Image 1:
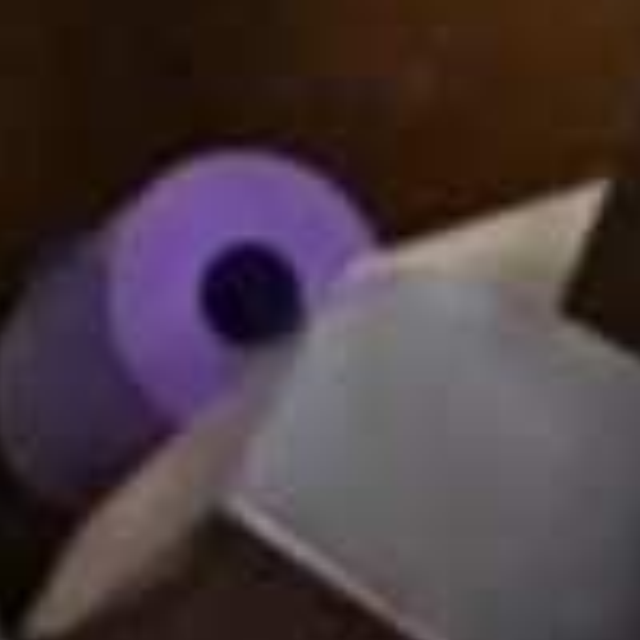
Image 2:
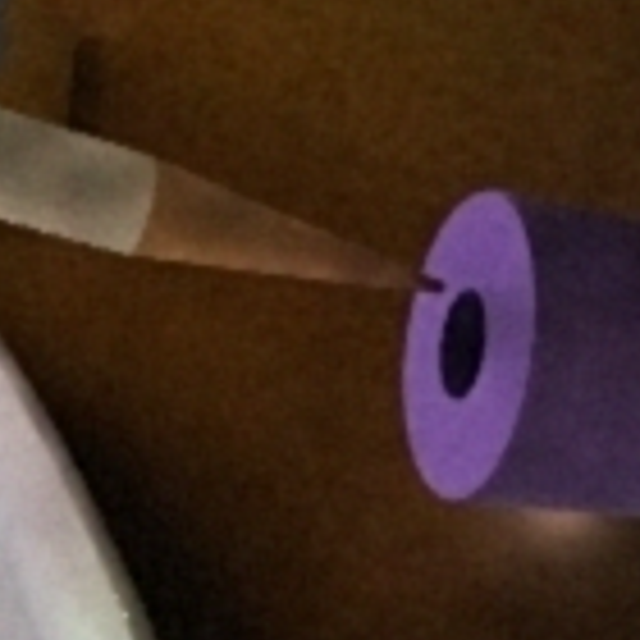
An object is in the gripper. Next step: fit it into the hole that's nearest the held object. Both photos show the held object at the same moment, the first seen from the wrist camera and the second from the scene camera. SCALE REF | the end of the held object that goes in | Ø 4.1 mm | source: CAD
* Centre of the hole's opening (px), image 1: x=250, y=294
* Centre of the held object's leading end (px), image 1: x=291, y=326
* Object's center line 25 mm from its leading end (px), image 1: x=401, y=299
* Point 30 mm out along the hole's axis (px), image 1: x=399, y=191
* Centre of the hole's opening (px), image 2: x=462, y=344
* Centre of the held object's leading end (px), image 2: x=442, y=287
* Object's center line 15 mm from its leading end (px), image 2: x=229, y=230
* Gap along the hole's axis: 2 mm
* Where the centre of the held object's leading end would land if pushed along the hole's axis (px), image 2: x=468, y=292
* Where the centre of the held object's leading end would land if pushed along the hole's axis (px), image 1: x=283, y=331
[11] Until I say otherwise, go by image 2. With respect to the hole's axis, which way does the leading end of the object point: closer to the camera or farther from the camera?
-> Farther
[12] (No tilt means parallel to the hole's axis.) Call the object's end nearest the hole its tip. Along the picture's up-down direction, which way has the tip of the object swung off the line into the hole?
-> Downward
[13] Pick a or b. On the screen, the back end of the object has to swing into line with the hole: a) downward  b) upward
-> a
